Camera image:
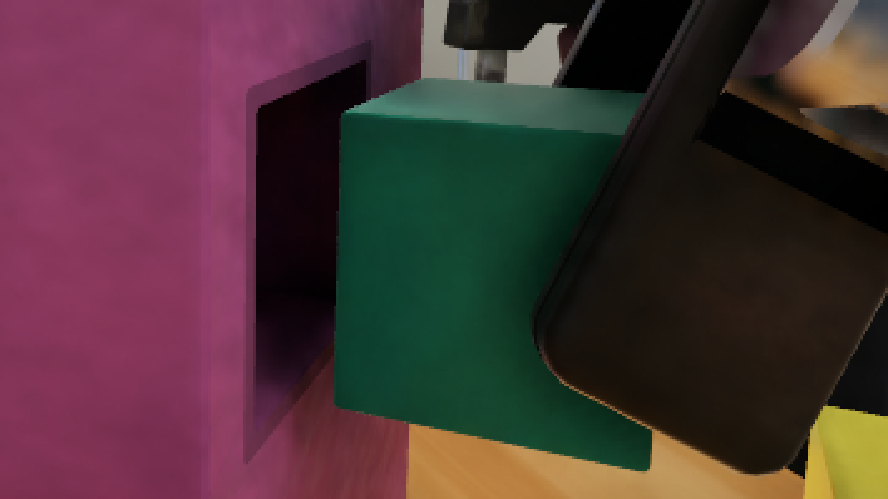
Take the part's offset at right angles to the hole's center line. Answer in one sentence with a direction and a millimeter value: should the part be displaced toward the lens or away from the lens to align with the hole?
It should be displaced 7.2 mm toward the lens.
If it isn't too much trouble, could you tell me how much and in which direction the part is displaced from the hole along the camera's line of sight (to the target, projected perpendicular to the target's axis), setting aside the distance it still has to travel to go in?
7.2 mm away from the camera
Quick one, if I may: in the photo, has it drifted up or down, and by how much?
Up, 1.0 mm
